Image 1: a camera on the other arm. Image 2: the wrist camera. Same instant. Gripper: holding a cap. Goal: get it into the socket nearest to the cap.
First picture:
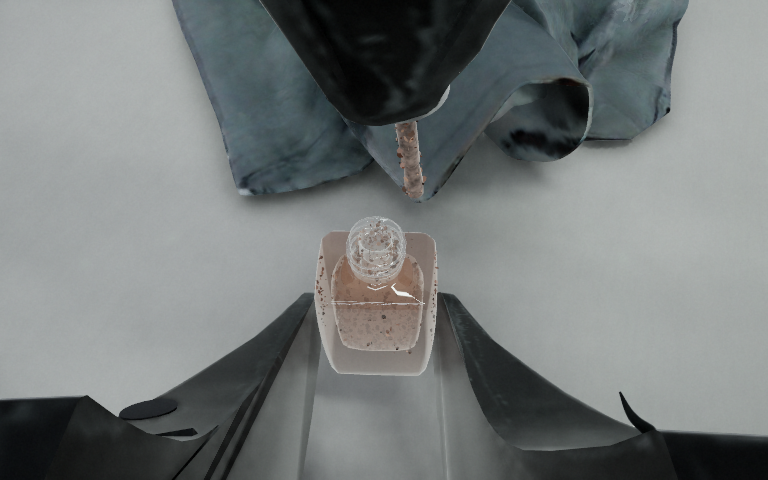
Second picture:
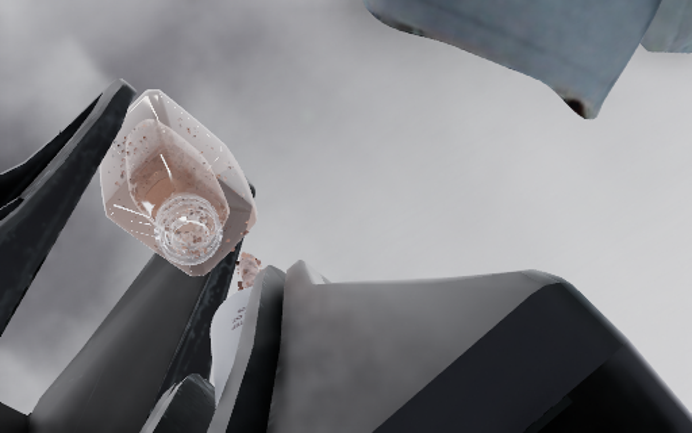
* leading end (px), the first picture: (413, 193)
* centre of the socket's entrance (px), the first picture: (375, 236)
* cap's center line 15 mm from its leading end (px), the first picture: (405, 136)
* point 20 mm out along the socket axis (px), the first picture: (374, 165)
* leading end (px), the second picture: (246, 259)
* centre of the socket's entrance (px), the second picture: (190, 240)
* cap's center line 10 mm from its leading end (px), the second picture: (251, 283)
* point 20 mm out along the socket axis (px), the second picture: (208, 295)
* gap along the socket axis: 7.2 mm
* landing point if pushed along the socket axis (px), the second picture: (238, 241)
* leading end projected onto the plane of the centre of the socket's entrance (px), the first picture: (411, 216)

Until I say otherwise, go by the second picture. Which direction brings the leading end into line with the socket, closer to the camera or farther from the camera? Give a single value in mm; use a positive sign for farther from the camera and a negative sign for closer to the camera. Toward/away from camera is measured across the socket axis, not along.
-3.5

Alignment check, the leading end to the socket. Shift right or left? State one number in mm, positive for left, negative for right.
8.0

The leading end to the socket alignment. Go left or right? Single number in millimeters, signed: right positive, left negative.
-8.0

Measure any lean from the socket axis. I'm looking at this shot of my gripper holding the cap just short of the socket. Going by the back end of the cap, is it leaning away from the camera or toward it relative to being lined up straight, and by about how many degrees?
Toward the camera, 6°

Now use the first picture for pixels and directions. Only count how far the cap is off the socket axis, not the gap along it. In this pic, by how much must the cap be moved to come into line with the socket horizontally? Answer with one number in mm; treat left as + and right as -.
+7.0 mm

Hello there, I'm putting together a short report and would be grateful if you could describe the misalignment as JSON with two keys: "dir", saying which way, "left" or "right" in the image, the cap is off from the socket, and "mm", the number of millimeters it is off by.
{"dir": "right", "mm": 7.0}
